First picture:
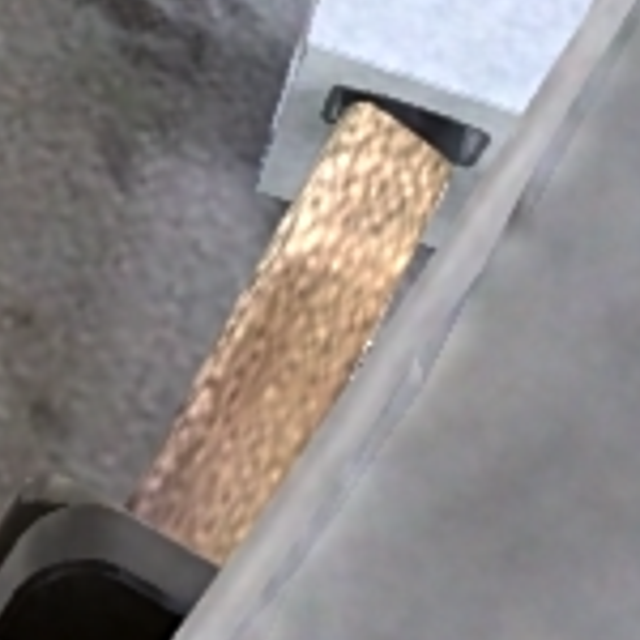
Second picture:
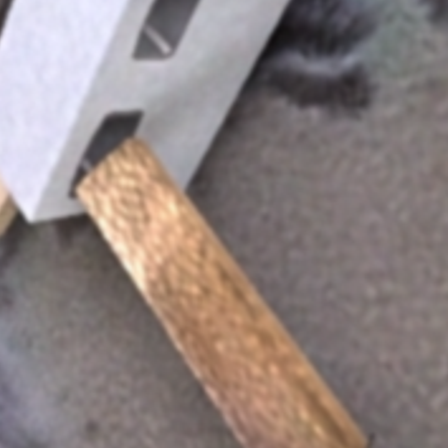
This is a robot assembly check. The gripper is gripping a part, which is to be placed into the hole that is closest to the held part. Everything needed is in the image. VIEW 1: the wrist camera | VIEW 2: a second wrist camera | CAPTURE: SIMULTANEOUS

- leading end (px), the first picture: [400, 137]
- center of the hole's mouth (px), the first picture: [405, 125]
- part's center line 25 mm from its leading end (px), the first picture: [311, 310]
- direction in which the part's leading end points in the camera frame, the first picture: [0.47, -0.82, 0.32]
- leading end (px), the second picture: [108, 164]
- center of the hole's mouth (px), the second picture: [103, 155]
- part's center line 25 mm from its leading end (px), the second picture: [188, 279]
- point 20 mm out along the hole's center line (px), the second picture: [164, 235]
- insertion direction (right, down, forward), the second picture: [-0.56, -0.60, 0.57]
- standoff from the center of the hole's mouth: 2.0 mm
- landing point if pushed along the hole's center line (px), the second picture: [102, 156]
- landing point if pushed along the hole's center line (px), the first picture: [403, 124]
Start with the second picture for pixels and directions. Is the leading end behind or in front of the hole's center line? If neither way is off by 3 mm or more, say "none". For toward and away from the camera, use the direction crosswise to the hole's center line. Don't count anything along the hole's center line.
none
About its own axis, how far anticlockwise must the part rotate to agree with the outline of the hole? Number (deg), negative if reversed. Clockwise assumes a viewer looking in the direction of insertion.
+19
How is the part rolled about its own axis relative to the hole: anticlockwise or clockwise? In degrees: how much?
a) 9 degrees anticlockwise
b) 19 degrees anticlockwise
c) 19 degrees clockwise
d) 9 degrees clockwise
c
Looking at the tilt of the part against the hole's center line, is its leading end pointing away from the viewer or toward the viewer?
toward
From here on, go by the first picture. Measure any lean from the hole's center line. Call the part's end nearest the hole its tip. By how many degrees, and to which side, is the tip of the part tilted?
12° to the right
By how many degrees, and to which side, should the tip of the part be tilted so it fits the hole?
12° to the left
